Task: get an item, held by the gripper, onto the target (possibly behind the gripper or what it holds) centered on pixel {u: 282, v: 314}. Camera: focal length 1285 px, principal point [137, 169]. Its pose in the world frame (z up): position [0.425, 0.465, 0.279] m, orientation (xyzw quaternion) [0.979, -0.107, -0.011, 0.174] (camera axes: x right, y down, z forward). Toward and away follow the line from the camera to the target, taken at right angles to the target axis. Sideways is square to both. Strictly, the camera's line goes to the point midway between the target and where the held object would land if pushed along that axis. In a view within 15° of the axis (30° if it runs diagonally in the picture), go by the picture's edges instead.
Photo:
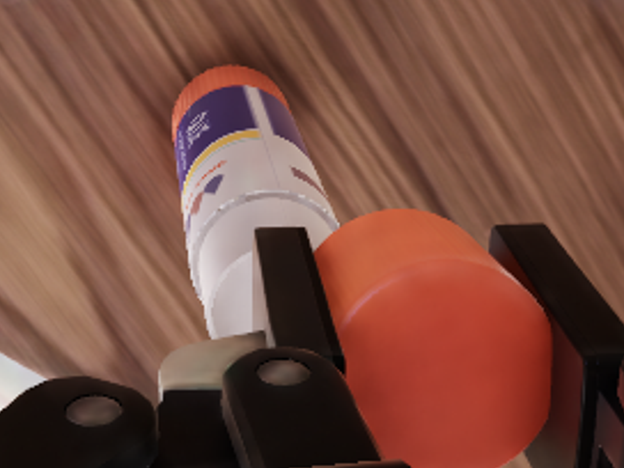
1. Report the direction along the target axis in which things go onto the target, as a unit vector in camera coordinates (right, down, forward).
[-0.02, -0.34, 0.94]

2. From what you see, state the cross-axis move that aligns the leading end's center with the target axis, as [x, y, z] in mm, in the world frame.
[-13.7, -12.9, 0.0]

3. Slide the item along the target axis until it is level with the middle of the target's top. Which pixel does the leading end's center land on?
[356, 221]

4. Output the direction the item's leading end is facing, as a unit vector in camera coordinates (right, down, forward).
[-0.01, -0.19, 0.98]

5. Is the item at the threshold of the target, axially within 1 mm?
No

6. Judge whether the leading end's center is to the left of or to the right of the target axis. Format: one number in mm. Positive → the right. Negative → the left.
15

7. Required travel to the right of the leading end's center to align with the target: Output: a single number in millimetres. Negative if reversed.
-15

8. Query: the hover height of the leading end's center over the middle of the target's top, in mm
30

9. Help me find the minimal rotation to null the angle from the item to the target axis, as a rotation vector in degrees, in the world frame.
[9, -2, 0]

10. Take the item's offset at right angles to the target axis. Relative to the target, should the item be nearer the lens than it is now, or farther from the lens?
Farther

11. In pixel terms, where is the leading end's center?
[396, 308]

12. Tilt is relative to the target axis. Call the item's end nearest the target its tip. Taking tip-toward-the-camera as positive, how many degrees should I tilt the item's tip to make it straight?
8 degrees
